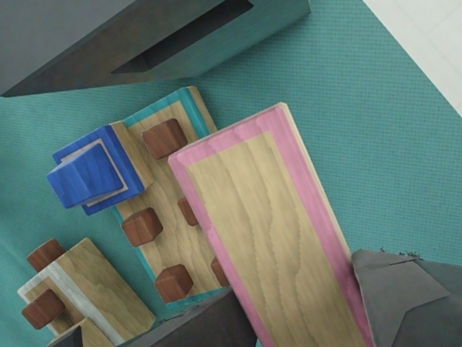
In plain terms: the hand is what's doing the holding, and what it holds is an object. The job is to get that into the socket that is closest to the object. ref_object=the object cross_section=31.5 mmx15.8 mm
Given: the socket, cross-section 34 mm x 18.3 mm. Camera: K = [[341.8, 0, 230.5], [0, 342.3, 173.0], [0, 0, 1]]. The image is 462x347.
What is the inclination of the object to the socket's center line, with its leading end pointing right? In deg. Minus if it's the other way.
1
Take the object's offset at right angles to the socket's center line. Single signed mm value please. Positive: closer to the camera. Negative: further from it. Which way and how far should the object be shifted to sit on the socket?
4
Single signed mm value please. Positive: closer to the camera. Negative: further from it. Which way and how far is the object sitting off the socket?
-4
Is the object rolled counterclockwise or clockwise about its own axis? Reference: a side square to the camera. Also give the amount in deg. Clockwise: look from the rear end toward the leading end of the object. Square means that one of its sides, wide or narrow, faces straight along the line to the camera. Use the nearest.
counterclockwise, 17°
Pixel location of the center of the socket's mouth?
(183, 39)
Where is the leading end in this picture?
(226, 128)
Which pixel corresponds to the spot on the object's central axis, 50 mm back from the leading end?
(301, 289)
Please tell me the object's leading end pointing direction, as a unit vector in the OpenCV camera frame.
[-0.43, -0.89, -0.17]
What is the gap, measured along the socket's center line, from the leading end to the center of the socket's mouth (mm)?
23 mm
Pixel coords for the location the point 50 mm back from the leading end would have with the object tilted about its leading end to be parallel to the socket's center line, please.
(303, 288)
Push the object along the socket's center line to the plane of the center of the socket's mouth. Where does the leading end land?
(184, 43)
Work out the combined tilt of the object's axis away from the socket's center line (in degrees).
1°
